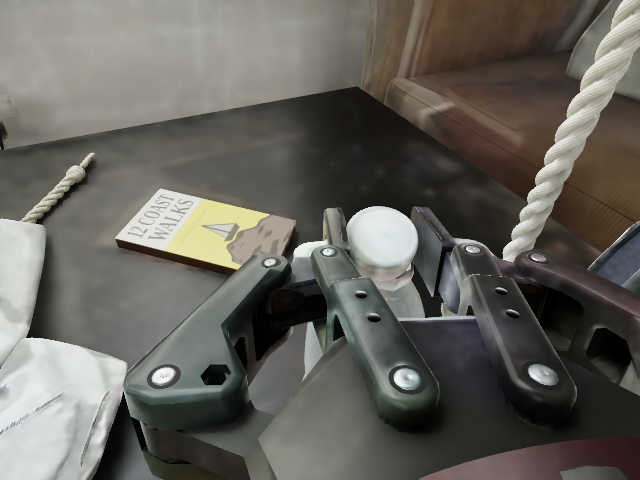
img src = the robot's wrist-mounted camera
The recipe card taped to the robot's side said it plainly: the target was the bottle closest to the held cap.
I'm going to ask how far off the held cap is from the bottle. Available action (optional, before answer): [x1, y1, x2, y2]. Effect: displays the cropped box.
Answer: [300, 180, 440, 320]
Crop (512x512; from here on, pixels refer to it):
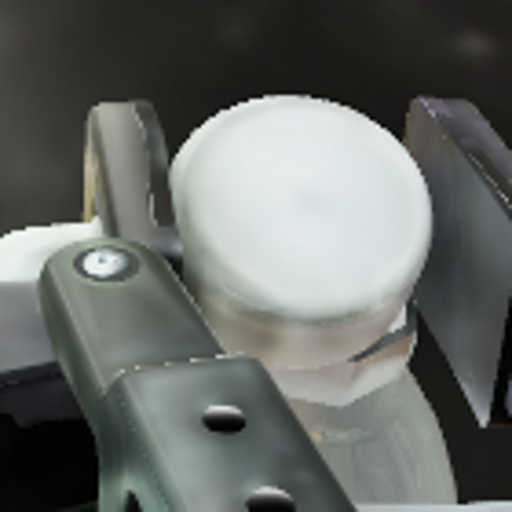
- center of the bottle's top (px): [322, 282]
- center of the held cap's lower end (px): [283, 254]
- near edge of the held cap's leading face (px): [250, 363]
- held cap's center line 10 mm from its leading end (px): [296, 209]
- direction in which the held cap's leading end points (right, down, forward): [-0.02, 0.51, 0.86]
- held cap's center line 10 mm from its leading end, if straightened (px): [301, 191]
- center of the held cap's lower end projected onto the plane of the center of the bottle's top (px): [276, 281]
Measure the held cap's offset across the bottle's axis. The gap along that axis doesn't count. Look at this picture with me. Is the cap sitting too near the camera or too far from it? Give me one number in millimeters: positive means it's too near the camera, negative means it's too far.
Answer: +2.1 mm
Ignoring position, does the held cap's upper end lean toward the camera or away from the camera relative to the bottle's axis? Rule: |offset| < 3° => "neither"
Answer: toward
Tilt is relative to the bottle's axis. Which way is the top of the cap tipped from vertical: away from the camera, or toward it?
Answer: toward
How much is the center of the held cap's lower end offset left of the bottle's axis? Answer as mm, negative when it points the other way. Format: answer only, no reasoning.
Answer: 5.2
